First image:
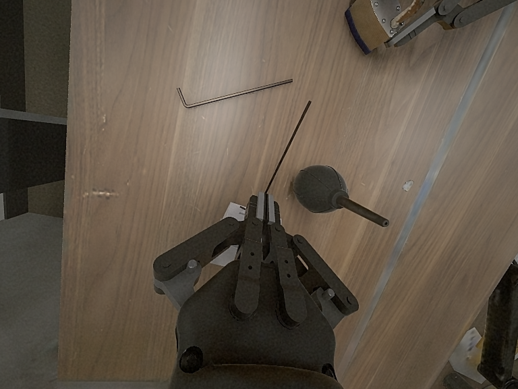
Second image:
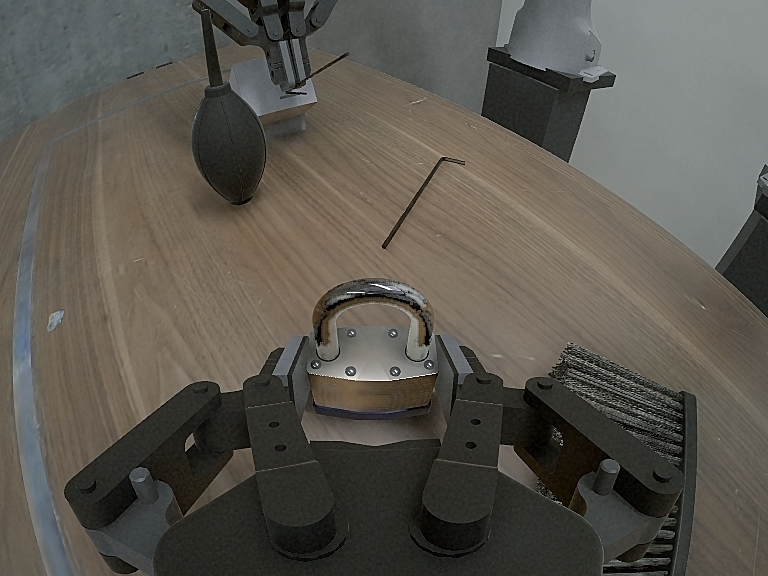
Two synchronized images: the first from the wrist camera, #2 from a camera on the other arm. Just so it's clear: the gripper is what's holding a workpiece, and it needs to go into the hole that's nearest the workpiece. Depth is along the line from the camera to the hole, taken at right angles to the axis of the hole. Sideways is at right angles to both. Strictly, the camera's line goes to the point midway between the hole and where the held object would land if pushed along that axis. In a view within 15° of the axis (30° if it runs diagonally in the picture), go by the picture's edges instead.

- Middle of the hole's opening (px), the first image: (247, 215)
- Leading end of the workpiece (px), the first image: (247, 211)
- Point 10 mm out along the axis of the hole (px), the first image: (251, 210)
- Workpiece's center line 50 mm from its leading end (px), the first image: (263, 174)
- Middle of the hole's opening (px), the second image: (290, 95)
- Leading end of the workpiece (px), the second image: (295, 93)
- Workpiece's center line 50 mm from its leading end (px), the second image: (317, 80)
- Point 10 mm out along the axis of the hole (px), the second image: (293, 92)
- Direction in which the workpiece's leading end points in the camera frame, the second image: [-0.52, -0.26, 0.81]
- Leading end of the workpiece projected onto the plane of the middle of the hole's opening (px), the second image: (293, 95)
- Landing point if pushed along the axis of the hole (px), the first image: (245, 214)
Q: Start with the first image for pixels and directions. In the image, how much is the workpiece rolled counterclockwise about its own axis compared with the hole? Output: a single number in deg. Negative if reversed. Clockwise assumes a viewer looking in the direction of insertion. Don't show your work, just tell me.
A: -15
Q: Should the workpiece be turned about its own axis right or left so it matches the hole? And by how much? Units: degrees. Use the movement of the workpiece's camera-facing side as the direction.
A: Right, 15°
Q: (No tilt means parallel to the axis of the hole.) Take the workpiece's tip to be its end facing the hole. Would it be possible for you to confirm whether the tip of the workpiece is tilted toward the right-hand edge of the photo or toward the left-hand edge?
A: It is tilted toward the right-hand edge.
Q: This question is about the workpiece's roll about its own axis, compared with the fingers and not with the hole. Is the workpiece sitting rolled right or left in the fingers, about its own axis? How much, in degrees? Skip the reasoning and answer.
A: Left, 15°
